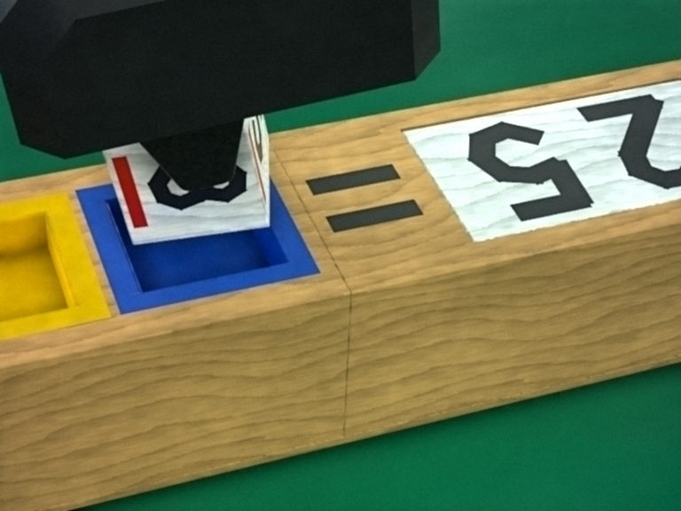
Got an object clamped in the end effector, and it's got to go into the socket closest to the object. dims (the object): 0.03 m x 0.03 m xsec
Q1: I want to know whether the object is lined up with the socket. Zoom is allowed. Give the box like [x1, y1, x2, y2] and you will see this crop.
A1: [50, 80, 390, 420]
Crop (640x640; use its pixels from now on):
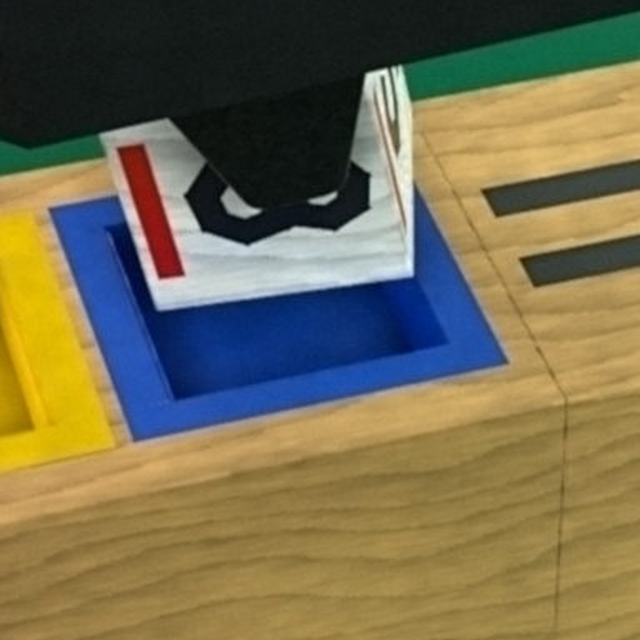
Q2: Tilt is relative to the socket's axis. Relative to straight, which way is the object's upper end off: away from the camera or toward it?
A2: Its upper end is off toward the camera.
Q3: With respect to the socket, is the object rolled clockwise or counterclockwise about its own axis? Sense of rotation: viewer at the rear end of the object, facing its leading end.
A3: Clockwise
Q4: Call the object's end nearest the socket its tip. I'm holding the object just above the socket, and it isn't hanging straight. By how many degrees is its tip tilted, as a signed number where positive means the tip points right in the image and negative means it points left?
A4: 11°
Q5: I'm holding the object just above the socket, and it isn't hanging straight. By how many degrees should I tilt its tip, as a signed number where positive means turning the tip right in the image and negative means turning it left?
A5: -11°
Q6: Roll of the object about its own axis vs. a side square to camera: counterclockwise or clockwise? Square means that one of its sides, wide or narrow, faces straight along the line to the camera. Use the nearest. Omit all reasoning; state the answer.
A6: Clockwise
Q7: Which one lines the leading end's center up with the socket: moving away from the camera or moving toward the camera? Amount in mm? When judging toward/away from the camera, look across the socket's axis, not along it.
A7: 6.8 mm toward
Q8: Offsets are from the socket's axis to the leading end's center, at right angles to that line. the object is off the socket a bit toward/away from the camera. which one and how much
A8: away, 6.8 mm
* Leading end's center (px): [288, 209]
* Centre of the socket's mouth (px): [272, 283]
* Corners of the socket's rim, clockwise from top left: [105, 228], [362, 179], [446, 342], [173, 398]
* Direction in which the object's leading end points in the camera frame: [0.14, 0.71, 0.69]
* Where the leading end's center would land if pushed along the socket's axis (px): [289, 247]
